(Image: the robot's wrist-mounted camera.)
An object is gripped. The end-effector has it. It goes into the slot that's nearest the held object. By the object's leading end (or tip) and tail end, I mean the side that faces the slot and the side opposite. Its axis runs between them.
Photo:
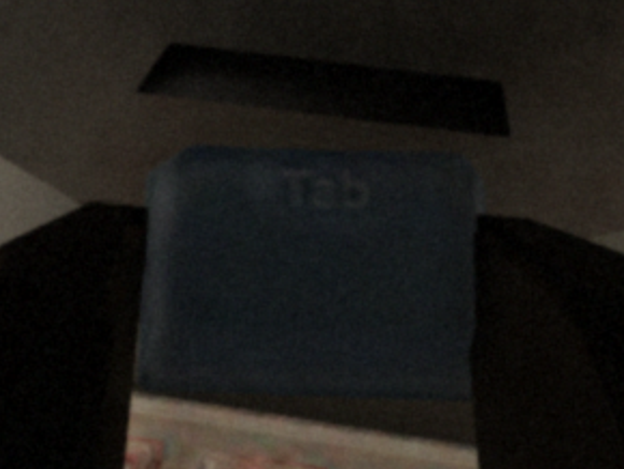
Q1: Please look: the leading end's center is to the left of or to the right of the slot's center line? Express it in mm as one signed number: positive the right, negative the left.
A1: -0.1
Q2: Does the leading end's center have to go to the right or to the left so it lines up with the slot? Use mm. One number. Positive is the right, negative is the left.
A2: 0.1
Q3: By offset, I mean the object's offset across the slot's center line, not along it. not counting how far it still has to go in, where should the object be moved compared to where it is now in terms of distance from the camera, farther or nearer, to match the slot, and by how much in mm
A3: nearer, 6.5 mm
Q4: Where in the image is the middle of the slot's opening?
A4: (327, 89)
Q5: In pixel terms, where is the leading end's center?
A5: (319, 156)
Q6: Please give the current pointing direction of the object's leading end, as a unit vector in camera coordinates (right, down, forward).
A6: [0.04, -0.93, 0.36]
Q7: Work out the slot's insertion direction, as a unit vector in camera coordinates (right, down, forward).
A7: [0.14, -0.93, 0.34]
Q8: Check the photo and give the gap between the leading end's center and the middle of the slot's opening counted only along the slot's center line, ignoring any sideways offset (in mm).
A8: 3.2
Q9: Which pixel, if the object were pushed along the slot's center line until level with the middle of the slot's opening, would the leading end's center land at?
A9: (323, 118)
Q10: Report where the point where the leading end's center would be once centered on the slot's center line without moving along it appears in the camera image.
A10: (323, 129)
